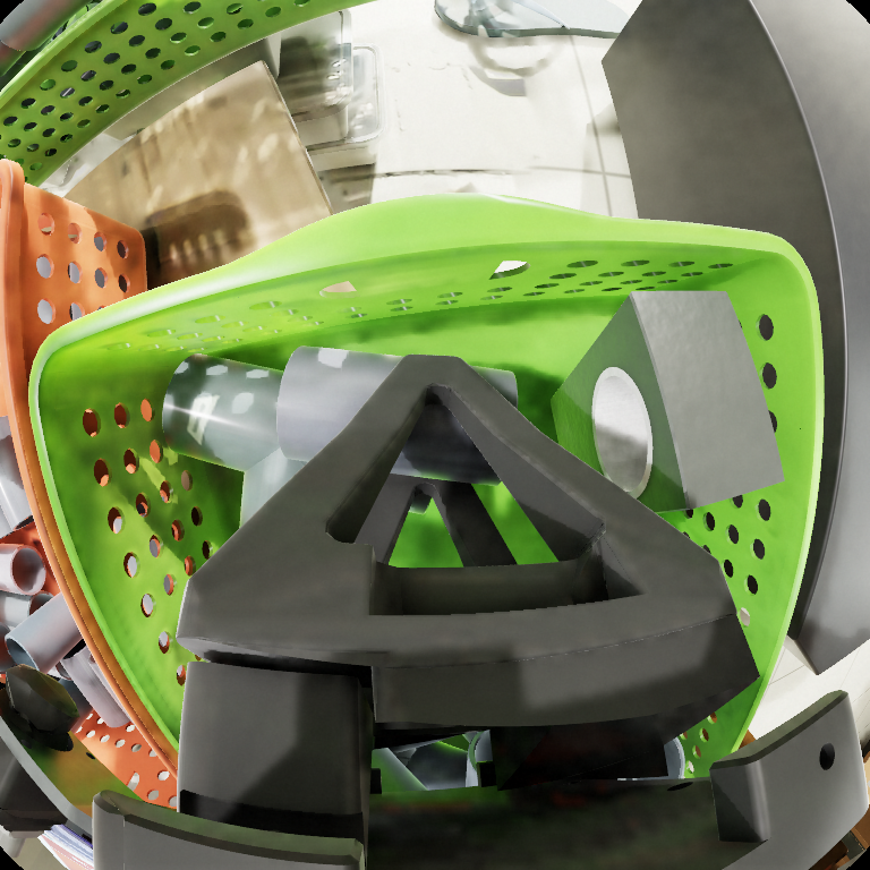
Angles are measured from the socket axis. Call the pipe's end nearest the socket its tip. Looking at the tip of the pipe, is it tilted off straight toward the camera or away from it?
Away

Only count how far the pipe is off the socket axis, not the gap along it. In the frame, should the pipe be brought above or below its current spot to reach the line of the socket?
Below

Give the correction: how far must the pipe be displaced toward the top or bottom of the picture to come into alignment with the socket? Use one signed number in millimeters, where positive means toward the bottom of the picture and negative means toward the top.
+6.0 mm

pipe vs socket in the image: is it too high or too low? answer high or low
high

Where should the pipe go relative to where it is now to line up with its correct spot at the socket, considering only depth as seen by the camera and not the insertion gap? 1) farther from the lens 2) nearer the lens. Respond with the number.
2

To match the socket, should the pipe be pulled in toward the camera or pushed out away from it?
Pulled in

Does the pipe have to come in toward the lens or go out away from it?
in

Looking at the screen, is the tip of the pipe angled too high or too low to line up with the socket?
Too low

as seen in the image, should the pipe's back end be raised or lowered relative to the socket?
it should be lowered.

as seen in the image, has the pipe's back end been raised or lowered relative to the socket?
it's been raised.
